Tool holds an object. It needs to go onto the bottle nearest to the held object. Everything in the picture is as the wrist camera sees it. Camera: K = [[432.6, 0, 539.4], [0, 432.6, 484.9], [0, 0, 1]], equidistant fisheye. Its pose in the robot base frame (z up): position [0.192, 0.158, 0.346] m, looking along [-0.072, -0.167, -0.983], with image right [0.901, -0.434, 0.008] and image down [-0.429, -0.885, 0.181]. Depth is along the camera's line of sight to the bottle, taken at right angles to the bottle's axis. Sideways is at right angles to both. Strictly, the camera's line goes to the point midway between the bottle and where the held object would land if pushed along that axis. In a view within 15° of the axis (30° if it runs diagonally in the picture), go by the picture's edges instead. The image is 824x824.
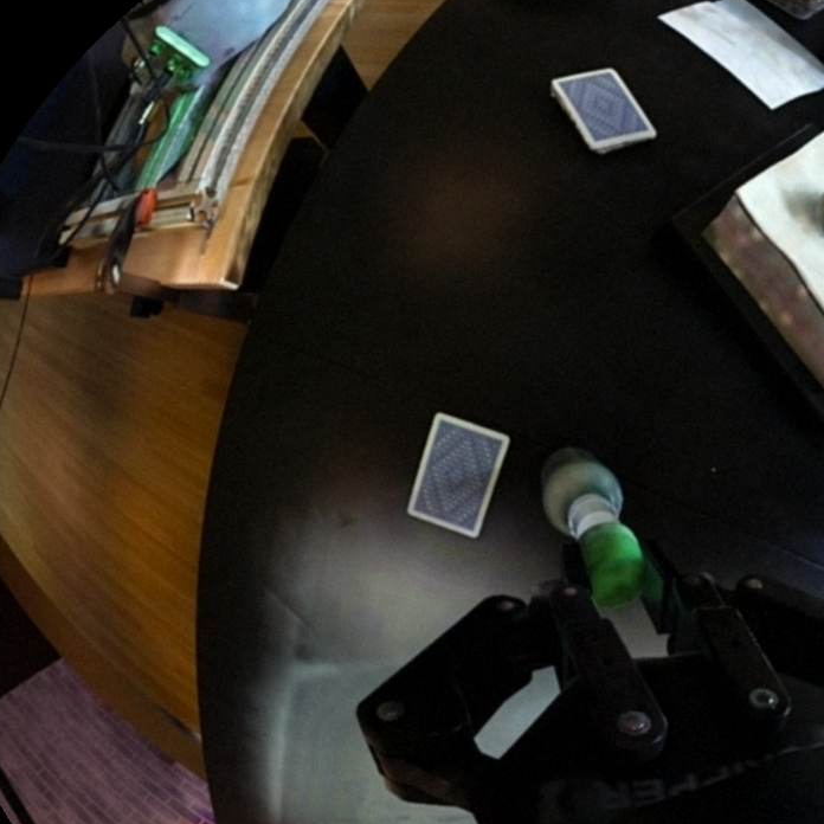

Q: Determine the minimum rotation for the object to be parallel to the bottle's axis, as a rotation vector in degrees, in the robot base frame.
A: [-16, 5, 0]
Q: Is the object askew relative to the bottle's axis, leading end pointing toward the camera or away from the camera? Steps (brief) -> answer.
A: If it were straight, the object would be seen about 21° from end-on
It's seen about 38° from end-on
Its rear end leans 38 - 21 = 17° away from the camera, so its leading end points toward the camera
=> Toward
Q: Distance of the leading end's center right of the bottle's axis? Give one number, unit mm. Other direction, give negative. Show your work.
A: Leading end at (605, 547), bottle at (599, 534)
Gap along the axis ≈ 18.7 mm
Pushed straight on, it lands at (598, 534)
Its miss has a component of 0.9 px left
Scale that way ≈ 2.26 px/mm
Offset = 0.9 / 2.26 = 0.4 mm
=> -0.4
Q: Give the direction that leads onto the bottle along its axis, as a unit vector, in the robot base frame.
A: [0.00, 0.00, -1.00]
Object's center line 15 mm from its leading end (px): (612, 571)
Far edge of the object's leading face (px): (616, 568)
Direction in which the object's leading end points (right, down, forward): [-0.05, -0.46, 0.89]
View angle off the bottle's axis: 19 degrees
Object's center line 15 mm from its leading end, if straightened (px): (611, 560)
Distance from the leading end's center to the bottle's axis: 0.4 mm
